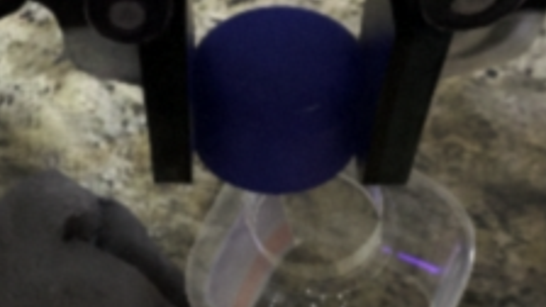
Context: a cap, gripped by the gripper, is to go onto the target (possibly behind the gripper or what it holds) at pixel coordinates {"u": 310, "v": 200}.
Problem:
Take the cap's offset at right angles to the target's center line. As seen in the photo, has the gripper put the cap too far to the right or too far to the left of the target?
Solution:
It has put it too far to the left.

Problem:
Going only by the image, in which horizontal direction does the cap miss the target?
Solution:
Leftward

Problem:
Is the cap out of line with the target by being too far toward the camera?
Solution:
No

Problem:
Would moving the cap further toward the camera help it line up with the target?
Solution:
Yes

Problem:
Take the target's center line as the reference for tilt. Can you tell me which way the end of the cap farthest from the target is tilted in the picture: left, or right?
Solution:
Right

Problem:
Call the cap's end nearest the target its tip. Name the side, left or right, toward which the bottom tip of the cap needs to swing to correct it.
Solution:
right

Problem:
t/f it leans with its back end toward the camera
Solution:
false

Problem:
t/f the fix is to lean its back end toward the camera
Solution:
true

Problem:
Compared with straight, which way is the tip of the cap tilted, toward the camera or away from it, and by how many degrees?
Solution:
Toward the camera, 14°
